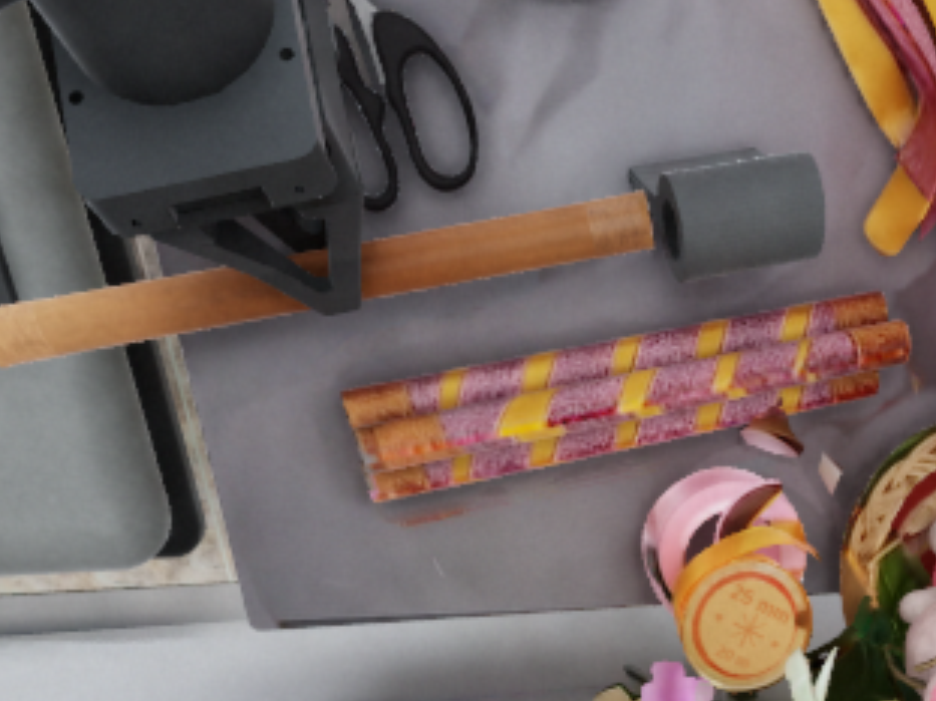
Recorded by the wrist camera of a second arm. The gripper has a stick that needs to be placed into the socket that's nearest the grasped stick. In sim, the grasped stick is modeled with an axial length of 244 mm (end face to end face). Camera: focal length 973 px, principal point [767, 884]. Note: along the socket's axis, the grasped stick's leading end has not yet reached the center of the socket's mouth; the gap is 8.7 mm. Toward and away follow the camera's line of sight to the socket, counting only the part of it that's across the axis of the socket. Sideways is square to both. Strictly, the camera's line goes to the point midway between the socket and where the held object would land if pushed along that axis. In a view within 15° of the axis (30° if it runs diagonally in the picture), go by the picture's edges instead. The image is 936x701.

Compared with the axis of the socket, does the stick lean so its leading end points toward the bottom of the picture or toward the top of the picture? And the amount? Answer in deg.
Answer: 0°
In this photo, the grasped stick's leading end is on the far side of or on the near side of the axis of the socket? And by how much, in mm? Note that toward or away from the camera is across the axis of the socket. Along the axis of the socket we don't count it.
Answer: Unclear from this view: probably between 13.0 mm to the near side and 7.0 mm to the far side. I'd look again from closer, or from another side.
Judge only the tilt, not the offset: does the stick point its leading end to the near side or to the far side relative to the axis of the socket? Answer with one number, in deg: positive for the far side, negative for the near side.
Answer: -9
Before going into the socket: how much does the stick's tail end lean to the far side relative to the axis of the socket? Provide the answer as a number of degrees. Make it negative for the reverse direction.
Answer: 9
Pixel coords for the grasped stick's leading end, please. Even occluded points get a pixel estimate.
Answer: [649, 219]
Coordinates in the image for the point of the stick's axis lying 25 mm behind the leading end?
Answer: [584, 231]
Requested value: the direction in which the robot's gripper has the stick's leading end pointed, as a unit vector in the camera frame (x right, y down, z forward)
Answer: [0.98, -0.22, 0.05]
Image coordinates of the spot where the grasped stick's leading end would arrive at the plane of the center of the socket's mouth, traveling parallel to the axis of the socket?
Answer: [672, 215]
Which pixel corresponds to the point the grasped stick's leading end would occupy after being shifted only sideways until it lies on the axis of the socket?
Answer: [649, 233]
